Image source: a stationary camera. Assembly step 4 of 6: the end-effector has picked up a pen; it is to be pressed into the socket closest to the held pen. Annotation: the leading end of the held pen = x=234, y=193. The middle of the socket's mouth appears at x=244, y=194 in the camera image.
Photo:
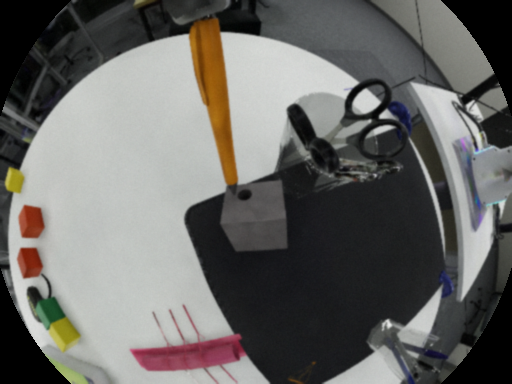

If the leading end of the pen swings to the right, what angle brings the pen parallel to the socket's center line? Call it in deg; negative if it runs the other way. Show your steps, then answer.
Leading end at x=234, y=193
50 mm back along its center line: x=224, y=146
If it were straight, that would be at x=216, y=140
The difference has a component of 6.7 px to the right
At about 1.63 px/mm, that's 6.7 / 1.63 = 4.1 mm
Its back end leans asin(4.1 / 50) = 5° that way, so its leading end points to the left
Final answer: 5

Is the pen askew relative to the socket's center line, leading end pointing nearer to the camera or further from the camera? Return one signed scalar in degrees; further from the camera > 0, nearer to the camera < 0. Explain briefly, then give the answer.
If it were straight, the pen would be seen about 46° from end-on
It's seen about 35° from end-on
Its back end leans 46 - 35 = 11° nearer to the camera, so its leading end points further from the camera
Final answer: 11

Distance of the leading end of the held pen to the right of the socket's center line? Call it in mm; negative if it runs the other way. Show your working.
Leading end at x=234, y=193, socket at x=244, y=194
Gap along the axis ≈ 0.4 mm
Pushed straight in, it lands at x=234, y=194
Its miss has a component of 9.6 px to the left
Scale that way ≈ 1.25 px/mm
Offset = 9.6 / 1.25 = 7.7 mm
Final answer: -7.7

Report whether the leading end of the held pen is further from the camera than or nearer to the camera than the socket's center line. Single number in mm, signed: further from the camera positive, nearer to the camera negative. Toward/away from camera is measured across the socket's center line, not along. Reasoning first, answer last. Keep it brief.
Leading end at x=234, y=193, socket at x=244, y=194
Gap along the axis ≈ 0.4 mm
Pushed straight in, it lands at x=234, y=194
Its miss has a component of 3.7 px further from the camera
Scale that way ≈ 0.89 px/mm
Offset = 3.7 / 0.89 = 4.2 mm
Final answer: 4.2

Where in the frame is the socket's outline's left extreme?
x=237, y=197

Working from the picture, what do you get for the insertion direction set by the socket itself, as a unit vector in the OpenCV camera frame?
[0.16, 0.68, 0.71]

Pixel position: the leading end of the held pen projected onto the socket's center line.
x=244, y=194
